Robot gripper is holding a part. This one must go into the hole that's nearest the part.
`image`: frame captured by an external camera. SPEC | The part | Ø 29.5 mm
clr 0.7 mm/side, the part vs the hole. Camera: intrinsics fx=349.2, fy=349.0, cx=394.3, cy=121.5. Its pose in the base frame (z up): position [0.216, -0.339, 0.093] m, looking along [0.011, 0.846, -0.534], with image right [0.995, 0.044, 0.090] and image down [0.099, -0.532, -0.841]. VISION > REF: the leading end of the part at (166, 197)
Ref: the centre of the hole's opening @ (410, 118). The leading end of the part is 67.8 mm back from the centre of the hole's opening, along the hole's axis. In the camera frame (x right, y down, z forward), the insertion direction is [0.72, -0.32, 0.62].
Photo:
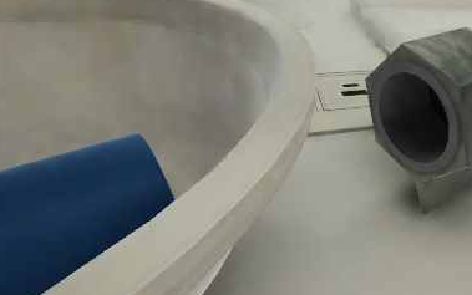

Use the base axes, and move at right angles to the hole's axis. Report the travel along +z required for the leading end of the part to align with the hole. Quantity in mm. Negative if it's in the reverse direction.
-2
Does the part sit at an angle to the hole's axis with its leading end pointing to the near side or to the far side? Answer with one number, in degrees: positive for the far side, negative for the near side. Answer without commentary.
1
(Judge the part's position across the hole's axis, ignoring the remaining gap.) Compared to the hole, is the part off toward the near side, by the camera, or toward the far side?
Toward the far side, 4 mm.
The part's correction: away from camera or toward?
Toward the camera.
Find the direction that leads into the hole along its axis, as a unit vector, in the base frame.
[0.69, 0.72, 0.00]
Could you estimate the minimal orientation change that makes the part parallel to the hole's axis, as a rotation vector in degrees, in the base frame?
[0, 0, 0]
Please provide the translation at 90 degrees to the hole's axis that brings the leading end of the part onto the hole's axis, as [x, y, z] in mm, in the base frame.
[4.9, -4.6, -2.0]
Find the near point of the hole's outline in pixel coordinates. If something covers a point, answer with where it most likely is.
(443, 106)
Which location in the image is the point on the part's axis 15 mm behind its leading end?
(74, 233)
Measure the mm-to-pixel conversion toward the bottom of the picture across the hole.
3.1
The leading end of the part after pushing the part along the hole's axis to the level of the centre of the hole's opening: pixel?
(396, 105)
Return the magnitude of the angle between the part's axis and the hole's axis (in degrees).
1 degree
